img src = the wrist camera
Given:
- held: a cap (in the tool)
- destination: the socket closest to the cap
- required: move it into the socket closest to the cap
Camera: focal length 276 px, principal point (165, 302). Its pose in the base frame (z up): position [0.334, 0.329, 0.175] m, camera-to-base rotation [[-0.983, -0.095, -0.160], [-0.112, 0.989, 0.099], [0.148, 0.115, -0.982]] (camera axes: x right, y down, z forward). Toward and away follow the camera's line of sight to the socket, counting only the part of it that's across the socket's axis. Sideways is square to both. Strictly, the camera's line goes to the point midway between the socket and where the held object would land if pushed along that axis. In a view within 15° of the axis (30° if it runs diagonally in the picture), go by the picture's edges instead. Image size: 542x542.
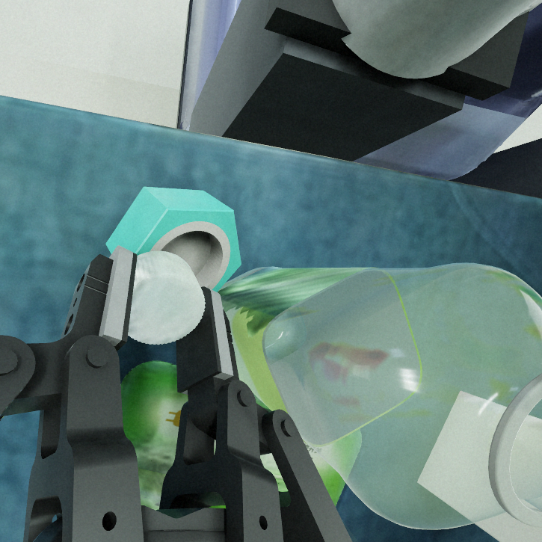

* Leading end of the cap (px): (155, 287)
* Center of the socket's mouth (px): (188, 268)
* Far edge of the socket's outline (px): (202, 290)
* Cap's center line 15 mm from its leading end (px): (161, 309)
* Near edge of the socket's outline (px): (169, 241)
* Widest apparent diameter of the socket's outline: 81 px
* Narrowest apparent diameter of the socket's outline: 59 px
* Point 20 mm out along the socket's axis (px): (211, 295)
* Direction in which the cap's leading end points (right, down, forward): [-0.17, -0.58, 0.80]
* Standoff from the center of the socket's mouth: 5.0 mm
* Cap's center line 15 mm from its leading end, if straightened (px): (170, 310)
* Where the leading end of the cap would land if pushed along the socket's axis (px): (150, 280)
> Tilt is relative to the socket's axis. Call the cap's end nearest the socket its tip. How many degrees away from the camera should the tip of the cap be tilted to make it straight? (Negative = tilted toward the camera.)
-11°
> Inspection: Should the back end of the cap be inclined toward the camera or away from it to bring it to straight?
The back end should be inclined 11° away from the camera.
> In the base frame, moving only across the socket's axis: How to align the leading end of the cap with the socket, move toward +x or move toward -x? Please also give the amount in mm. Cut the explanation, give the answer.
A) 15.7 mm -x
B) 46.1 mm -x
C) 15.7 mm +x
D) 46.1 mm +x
A
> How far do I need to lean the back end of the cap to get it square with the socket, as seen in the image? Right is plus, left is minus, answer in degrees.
9°
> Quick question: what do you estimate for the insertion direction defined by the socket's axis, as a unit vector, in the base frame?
[0.33, -0.48, -0.81]
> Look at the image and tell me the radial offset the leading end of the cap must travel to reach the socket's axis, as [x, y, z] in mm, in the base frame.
[-15.7, -6.7, -2.5]
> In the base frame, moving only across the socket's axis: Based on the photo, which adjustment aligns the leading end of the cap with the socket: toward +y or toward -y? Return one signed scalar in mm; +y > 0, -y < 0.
-6.7
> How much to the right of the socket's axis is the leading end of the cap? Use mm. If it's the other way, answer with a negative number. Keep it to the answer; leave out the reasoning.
-15.5
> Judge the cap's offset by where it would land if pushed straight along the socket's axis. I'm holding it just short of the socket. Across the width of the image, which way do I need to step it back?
To the right.
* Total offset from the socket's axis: 17.2 mm
